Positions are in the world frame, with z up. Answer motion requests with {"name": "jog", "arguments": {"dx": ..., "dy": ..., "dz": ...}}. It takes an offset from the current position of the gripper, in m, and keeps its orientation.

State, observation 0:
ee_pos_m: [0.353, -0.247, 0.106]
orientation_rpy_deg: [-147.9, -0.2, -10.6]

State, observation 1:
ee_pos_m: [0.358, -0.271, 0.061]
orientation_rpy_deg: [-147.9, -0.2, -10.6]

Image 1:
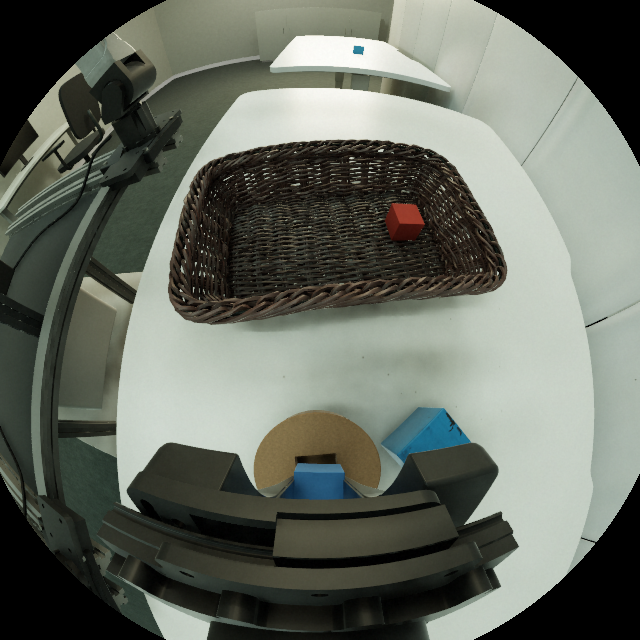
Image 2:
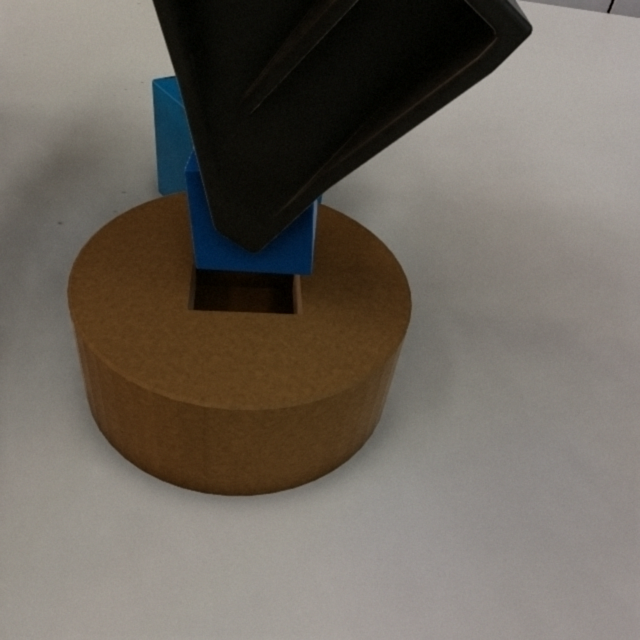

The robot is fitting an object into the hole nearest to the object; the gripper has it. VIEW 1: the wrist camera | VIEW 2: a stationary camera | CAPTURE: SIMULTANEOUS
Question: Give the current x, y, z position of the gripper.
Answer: [0.358, -0.271, 0.061]
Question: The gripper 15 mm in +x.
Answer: {"name": "jog", "arguments": {"dx": 0.015, "dy": 0.000, "dz": 0.000}}
